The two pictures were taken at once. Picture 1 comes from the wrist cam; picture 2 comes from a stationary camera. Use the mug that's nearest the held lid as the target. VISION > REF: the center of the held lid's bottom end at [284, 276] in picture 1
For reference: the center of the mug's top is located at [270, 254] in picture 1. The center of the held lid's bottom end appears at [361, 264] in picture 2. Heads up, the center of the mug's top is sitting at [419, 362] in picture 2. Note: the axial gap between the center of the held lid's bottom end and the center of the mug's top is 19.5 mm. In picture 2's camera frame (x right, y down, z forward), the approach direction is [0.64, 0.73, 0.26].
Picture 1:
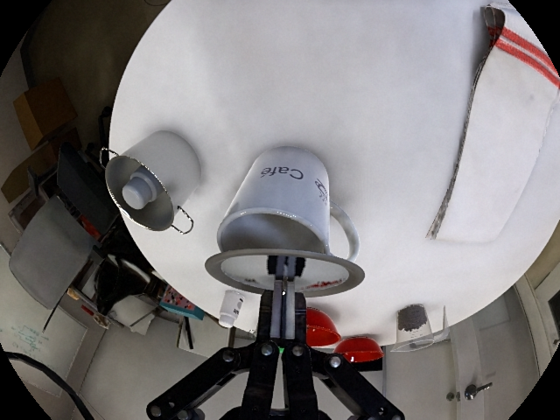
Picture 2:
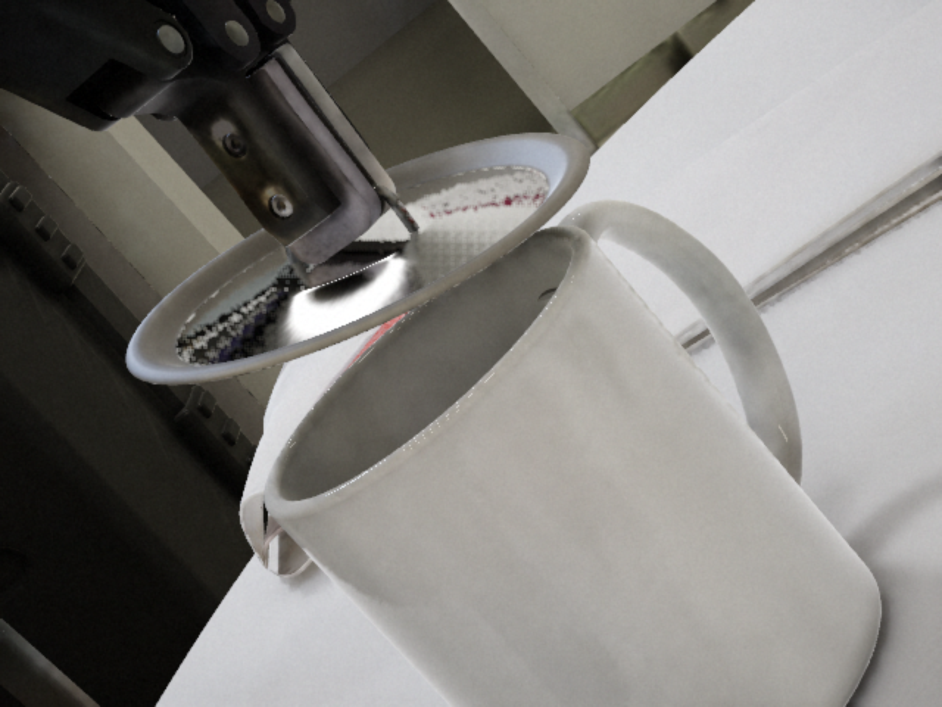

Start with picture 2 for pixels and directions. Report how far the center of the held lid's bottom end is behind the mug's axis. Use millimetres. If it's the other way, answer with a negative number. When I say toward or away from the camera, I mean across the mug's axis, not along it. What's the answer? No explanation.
13
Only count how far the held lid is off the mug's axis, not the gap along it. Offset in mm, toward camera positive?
-13 mm
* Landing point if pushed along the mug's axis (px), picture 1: [288, 253]
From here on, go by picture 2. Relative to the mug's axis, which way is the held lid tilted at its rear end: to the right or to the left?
Right
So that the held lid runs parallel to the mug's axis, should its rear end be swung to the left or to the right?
Left
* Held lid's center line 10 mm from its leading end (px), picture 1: [283, 292]
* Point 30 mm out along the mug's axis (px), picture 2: [317, 247]
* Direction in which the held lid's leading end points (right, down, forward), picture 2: [0.40, 0.86, 0.33]
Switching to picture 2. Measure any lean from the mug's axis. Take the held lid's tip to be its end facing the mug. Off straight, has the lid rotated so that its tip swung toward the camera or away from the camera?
Away from the camera
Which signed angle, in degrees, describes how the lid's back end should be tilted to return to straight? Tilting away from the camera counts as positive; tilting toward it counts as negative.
+5°
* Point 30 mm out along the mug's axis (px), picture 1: [261, 290]
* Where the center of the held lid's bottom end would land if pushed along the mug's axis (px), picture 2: [424, 336]
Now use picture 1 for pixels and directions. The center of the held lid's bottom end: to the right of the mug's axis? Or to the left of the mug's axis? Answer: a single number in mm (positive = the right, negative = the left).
12
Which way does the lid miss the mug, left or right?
right
